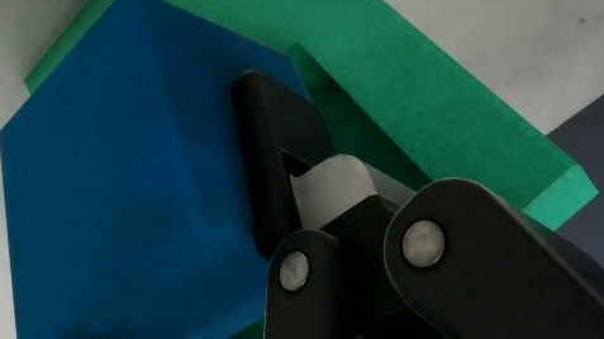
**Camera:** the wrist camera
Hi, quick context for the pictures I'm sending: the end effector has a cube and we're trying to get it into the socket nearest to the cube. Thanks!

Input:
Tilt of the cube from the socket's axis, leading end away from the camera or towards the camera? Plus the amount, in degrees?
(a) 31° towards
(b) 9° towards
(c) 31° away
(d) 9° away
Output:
b

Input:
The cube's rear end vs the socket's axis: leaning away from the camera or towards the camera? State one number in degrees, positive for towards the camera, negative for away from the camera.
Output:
-9

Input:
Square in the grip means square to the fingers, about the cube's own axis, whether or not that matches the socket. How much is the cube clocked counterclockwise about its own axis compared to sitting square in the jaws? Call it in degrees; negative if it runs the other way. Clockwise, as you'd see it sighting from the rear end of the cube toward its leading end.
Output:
-1

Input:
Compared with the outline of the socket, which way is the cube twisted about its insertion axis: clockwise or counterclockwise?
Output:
It's twisted clockwise.

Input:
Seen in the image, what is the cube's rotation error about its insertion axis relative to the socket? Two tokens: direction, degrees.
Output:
clockwise 12

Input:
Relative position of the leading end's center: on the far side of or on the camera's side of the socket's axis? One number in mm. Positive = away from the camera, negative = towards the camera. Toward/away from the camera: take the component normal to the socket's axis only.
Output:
2.6

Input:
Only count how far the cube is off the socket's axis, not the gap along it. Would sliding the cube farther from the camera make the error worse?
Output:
Yes
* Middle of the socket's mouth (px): (284, 184)
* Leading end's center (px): (254, 197)
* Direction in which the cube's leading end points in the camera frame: [0.70, 0.26, 0.67]
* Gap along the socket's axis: 8.4 mm
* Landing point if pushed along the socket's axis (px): (271, 200)
